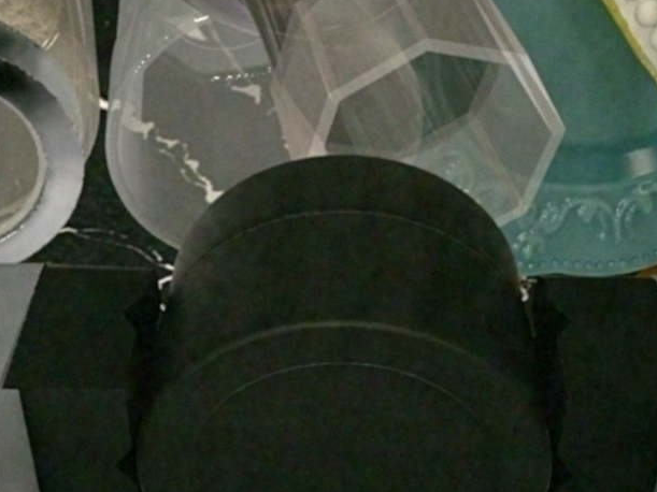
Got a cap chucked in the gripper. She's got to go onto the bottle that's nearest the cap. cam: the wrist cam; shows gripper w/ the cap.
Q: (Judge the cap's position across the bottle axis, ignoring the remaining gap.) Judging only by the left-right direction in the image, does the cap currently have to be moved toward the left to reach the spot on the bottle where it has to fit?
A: No
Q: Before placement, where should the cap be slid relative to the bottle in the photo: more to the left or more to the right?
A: It should be slid more to the right.
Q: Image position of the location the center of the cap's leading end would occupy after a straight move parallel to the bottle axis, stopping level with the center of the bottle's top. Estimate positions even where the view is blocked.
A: (313,194)
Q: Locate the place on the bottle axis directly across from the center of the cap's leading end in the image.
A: (478,254)
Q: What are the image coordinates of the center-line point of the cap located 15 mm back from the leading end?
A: (343,407)
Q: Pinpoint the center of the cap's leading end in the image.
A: (344,296)
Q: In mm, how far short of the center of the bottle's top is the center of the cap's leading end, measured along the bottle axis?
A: 16.7 mm
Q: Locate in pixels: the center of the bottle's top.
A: (433,156)
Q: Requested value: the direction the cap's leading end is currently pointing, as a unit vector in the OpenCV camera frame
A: [0.04, -0.57, 0.82]
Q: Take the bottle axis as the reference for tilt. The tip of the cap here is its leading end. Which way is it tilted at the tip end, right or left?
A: right
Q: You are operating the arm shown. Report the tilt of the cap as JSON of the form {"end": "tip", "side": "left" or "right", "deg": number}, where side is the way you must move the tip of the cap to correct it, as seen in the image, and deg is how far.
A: {"end": "tip", "side": "left", "deg": 10.9}
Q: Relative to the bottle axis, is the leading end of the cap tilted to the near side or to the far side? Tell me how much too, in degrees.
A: 6.1° to the far side
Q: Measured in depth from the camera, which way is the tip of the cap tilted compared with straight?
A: Away from the camera
